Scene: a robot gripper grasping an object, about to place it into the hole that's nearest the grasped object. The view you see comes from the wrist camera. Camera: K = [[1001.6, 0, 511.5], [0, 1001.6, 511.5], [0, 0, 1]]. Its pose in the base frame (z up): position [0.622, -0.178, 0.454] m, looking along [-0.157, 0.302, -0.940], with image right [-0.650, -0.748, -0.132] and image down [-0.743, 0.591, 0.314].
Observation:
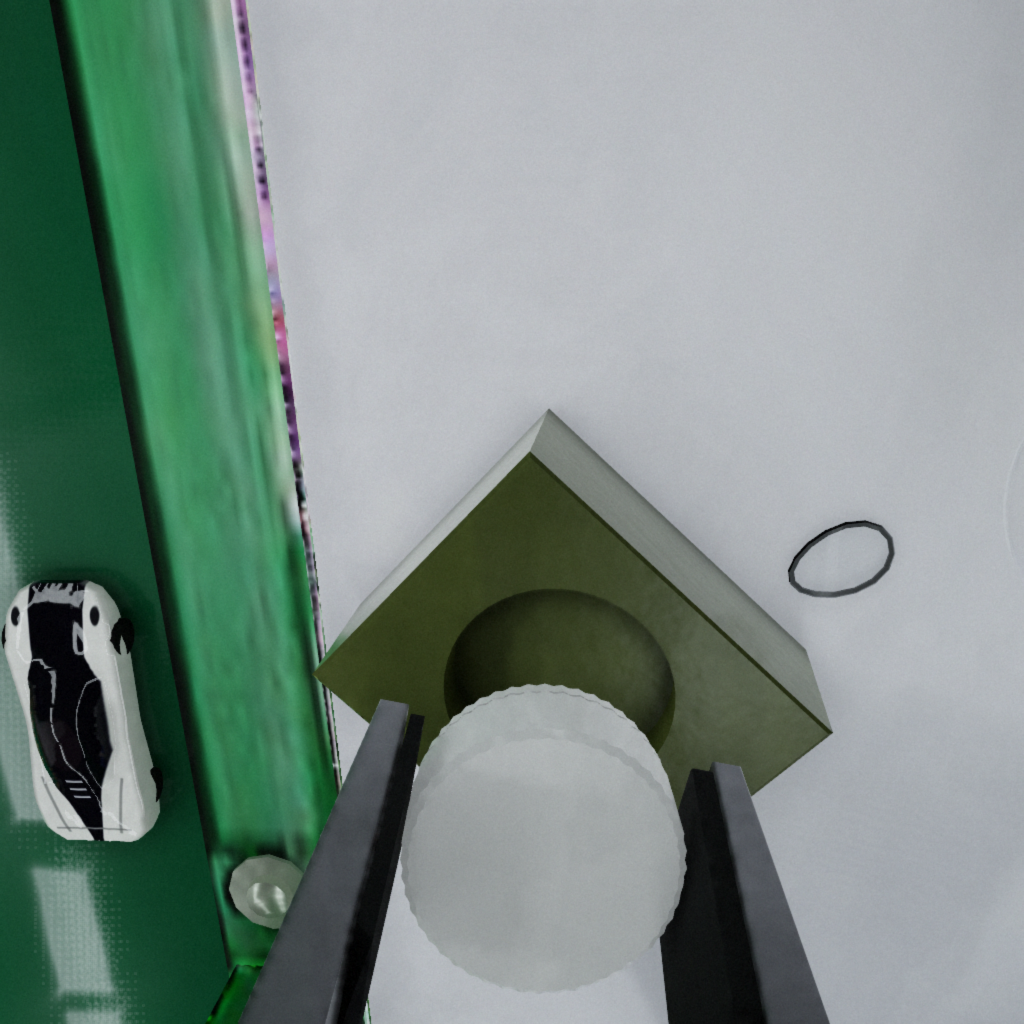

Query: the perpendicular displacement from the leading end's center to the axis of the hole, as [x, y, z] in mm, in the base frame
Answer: [0.2, 0.3, 0.0]
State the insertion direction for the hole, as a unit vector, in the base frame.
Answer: [0.00, 0.00, -1.00]
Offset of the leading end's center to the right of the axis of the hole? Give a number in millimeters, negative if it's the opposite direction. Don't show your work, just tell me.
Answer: 0
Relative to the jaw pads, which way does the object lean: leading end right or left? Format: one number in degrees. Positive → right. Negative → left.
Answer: 0
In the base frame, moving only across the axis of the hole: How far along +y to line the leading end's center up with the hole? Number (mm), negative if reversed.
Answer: 0
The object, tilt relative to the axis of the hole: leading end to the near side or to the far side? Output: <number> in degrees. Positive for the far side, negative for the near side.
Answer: 10
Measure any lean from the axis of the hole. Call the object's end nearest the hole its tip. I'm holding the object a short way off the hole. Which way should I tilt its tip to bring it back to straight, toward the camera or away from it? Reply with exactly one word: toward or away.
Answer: toward
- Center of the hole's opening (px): (557, 696)
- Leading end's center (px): (540, 804)
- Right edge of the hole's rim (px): (673, 718)
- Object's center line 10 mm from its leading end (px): (542, 836)
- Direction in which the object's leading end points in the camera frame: [0.01, -0.16, 0.99]
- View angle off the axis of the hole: 29°
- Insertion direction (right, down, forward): [0.13, -0.31, 0.94]
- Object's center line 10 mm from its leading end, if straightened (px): (533, 846)
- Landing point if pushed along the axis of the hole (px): (560, 696)
